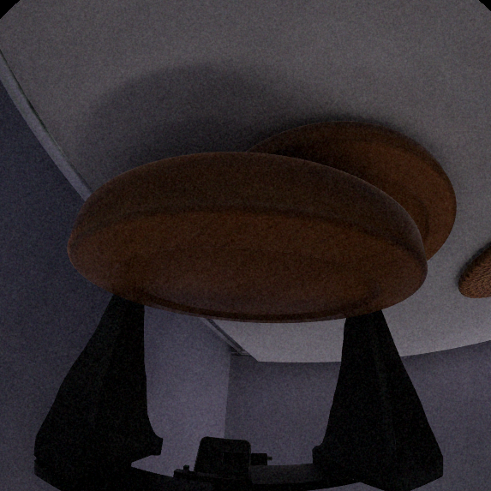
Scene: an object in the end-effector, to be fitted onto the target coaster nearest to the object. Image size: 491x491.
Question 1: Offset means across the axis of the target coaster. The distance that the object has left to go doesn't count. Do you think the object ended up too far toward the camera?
Yes

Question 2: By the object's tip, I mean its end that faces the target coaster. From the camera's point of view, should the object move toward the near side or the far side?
Toward the far side.

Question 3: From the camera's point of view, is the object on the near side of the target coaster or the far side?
The near side.

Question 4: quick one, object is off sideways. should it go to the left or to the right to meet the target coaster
to the right

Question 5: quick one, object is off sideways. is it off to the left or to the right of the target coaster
to the left

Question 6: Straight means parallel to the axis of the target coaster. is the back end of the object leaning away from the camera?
yes

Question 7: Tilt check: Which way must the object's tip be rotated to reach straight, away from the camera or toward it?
The tip must be rotated 7° away from the camera.

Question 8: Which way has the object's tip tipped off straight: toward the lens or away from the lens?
Toward the lens, by 7°.
